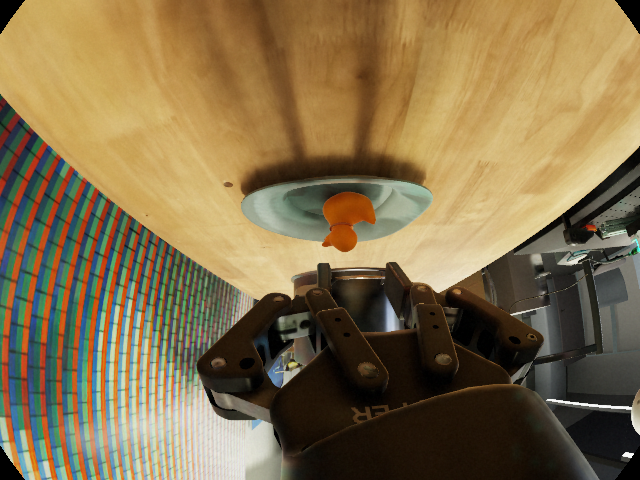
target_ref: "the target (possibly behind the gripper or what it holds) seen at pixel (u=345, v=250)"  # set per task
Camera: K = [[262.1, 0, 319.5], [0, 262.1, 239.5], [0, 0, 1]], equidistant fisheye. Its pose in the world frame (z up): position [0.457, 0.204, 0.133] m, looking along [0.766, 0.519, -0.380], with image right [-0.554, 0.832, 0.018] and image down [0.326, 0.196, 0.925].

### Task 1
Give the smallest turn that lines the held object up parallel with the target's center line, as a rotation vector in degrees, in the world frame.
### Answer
[2, -4, 0]

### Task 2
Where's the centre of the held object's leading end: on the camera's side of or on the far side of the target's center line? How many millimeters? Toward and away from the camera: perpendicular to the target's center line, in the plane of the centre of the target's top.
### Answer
Can't tell exactly from this view: probably between 7.0 mm to the camera's side and 4.0 mm to the far side. A closer look or another angle would help.

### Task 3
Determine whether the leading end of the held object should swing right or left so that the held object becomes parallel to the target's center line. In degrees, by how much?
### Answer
Left, 1 degree

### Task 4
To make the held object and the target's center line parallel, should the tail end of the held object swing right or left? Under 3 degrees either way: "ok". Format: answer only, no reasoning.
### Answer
ok

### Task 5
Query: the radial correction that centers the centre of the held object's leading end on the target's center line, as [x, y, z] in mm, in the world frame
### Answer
[0.6, -0.5, 0.0]

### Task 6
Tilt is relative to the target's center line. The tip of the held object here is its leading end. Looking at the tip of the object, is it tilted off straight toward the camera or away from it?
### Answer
Toward

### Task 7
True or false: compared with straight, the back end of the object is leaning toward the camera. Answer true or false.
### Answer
false

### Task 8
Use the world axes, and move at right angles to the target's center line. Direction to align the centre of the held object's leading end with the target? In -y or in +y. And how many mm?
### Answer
-y, 0.5 mm

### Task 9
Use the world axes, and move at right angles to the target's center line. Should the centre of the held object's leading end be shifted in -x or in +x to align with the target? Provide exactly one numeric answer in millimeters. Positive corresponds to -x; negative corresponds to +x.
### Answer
-0.6

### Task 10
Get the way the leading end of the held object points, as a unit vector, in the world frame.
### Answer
[-0.06, -0.04, -1.00]

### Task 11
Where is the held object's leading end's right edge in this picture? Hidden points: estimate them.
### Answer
(403, 275)

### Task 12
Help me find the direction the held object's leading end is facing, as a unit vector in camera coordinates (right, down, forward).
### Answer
[-0.02, -0.95, 0.31]

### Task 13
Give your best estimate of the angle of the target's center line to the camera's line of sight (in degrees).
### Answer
70 degrees

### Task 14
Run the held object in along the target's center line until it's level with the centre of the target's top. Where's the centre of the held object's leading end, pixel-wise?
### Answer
(345, 250)

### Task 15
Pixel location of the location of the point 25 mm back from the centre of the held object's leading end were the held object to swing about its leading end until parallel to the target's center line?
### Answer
(348, 307)

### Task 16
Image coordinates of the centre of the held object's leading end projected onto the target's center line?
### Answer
(346, 278)
